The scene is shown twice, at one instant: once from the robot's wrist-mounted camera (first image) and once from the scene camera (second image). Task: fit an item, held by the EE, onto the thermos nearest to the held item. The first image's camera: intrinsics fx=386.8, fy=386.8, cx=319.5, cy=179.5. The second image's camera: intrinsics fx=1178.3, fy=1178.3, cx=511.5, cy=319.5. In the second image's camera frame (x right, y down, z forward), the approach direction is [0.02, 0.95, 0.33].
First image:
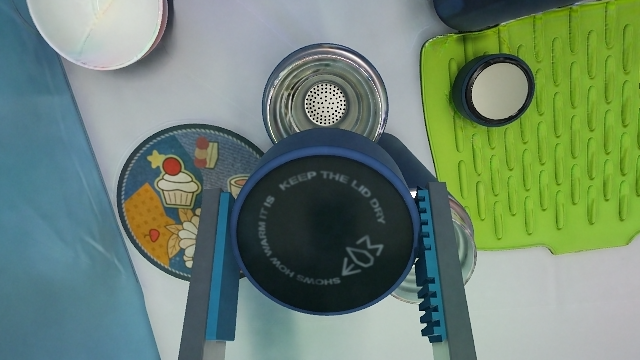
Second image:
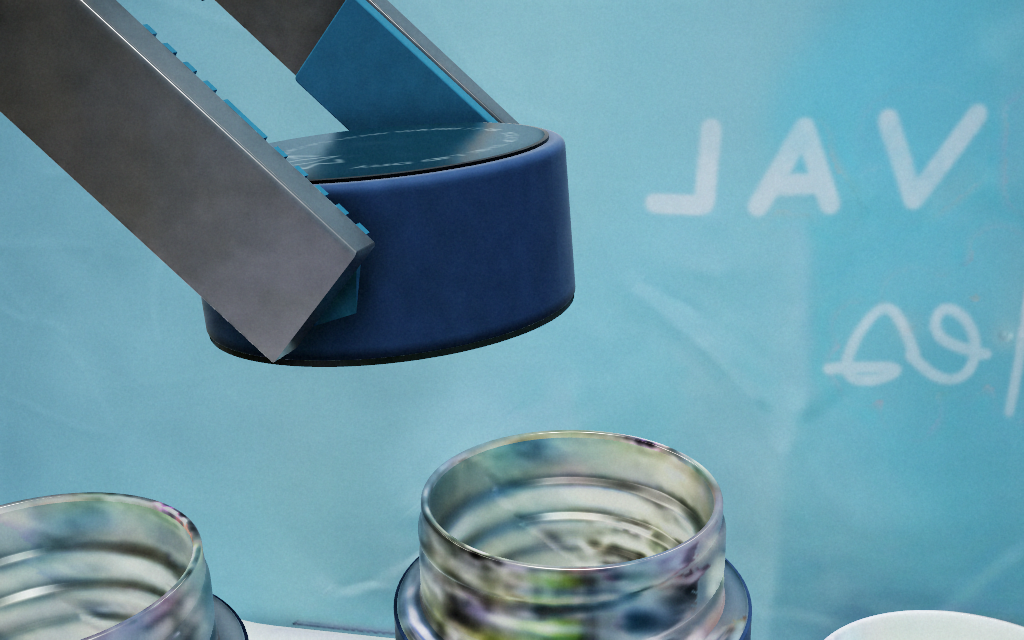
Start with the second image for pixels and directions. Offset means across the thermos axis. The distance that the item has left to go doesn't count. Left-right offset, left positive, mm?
29.8 mm

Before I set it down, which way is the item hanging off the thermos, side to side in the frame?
Left

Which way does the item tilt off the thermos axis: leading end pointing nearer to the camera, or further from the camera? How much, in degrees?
nearer, 2.6°

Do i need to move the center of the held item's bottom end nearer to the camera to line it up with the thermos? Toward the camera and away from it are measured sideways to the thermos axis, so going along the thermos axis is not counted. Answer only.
yes

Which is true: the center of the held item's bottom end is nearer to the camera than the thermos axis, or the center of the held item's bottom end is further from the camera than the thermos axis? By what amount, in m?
further, 0.0120 m

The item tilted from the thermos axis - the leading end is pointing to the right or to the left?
right

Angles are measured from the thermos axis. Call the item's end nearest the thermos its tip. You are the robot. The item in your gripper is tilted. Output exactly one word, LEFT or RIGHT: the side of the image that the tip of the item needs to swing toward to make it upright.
LEFT
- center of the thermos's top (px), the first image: (324, 114)
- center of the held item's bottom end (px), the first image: (326, 205)
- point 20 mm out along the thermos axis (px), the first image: (323, 120)
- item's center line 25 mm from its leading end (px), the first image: (324, 236)
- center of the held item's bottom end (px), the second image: (393, 306)
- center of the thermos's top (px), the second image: (571, 490)
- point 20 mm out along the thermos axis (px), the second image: (570, 383)
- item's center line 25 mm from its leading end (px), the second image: (376, 163)
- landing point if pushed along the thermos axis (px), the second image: (402, 465)
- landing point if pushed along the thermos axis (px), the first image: (327, 183)
